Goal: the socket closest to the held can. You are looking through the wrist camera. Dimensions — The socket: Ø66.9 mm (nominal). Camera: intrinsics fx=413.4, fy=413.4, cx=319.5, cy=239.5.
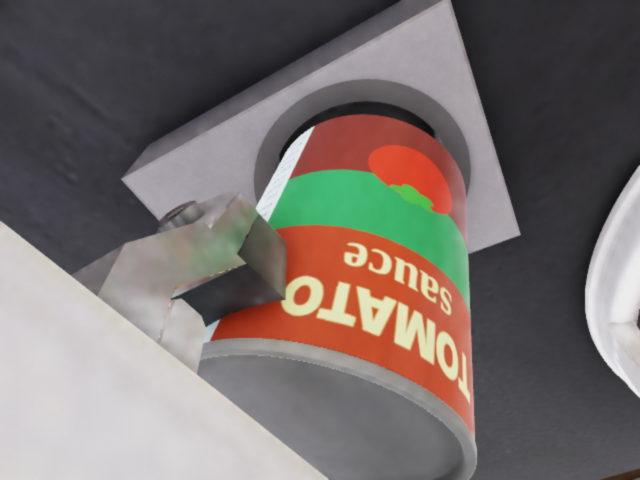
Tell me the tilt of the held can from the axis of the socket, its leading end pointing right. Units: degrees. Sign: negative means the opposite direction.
14
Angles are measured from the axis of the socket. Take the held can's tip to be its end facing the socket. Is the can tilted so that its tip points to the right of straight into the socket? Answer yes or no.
yes
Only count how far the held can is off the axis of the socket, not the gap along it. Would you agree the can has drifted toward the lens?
Yes
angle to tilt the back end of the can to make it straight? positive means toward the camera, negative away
+5°
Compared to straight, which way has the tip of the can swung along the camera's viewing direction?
Toward the camera
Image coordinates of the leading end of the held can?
(367, 200)
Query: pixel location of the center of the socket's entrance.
(361, 189)
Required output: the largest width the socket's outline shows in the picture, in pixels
179 px
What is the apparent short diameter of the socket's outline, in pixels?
155 px
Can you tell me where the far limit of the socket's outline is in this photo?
(371, 257)
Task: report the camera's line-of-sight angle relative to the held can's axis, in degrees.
38°
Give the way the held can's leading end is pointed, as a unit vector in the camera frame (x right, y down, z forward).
[0.23, -0.67, 0.70]
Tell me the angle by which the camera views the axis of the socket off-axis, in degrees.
30°
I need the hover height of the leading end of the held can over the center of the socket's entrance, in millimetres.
17 mm
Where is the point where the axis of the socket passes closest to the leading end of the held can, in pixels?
(364, 213)
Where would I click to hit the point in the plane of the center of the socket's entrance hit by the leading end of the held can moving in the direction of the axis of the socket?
(363, 177)
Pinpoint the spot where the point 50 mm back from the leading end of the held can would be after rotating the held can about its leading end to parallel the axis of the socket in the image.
(383, 308)
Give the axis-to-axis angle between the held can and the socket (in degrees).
14°
